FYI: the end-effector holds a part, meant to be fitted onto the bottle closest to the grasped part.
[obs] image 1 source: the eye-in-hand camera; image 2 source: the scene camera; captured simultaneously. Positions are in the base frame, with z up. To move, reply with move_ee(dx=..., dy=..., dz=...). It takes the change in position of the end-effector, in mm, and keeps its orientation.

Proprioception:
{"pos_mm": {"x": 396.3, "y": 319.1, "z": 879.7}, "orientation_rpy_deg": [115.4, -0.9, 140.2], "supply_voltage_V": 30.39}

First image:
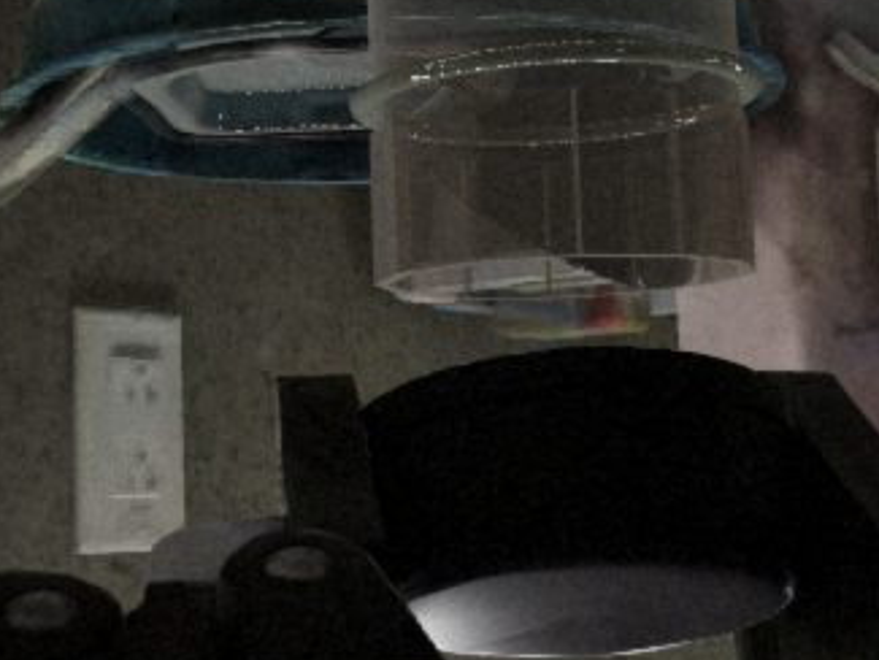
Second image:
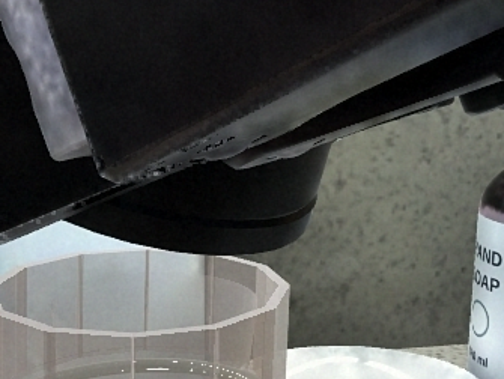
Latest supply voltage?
30.39 V
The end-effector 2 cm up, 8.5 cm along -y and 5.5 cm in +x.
move_ee(dx=55.0, dy=-85.0, dz=20.0)
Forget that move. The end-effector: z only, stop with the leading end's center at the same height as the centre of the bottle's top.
move_ee(dx=0.0, dy=0.0, dz=-14.1)
